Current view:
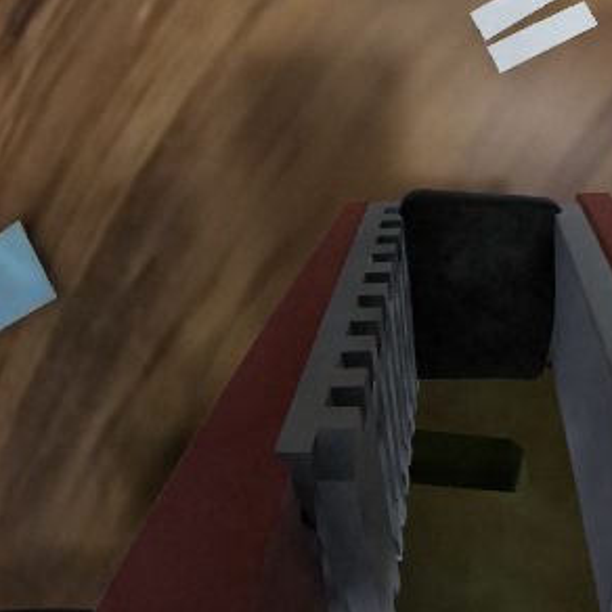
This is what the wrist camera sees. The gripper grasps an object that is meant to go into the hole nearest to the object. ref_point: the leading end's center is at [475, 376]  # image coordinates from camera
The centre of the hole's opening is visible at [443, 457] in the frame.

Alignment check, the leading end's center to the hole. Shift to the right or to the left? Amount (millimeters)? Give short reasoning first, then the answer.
Leading end at [475, 376], hole at [443, 457]
Gap along the axis ≈ 13.8 mm
Pushed straight in, it lands at [459, 466]
Its miss has a component of 17.6 px to the right
Scale that way ≈ 7.95 px/mm
Offset = 17.6 / 7.95 = 2.2 mm
Final answer: left, 2.2 mm
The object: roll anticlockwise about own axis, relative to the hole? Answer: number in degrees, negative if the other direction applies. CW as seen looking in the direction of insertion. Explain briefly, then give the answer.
Across its leading end, its midline runs from [407, 373] to [544, 377]
Matched to the hole, that would run from [407, 374] to [543, 377]
So it's rolled about 1° clockwise
Final answer: -1
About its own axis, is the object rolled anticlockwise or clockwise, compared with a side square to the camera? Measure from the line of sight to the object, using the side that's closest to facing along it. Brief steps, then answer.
Across its leading end, its midline runs from [407, 373] to [544, 377]
Square to the camera, that would run from [407, 371] to [544, 379]
So it's rolled about 3° anticlockwise
Final answer: anticlockwise
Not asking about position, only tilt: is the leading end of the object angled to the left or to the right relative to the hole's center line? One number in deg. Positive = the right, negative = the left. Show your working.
Leading end at [475, 376]
20 mm back along its center line: [485, 209]
If it were straight, that would be at [504, 211]
The difference has a component of 19.4 px to the left
At about 9.91 px/mm, that's 19.4 / 9.91 = 2.0 mm
Its rear end leans asin(2.0 / 20) = 6° that way, so its leading end points to the right
Final answer: 6
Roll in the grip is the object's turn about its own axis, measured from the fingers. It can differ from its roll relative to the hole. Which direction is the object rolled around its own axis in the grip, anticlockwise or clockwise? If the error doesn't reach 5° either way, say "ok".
ok
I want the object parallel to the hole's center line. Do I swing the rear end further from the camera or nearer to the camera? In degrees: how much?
further, 1°
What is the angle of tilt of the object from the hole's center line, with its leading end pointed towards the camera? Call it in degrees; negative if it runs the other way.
-1
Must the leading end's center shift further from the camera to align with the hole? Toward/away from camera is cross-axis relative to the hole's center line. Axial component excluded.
yes
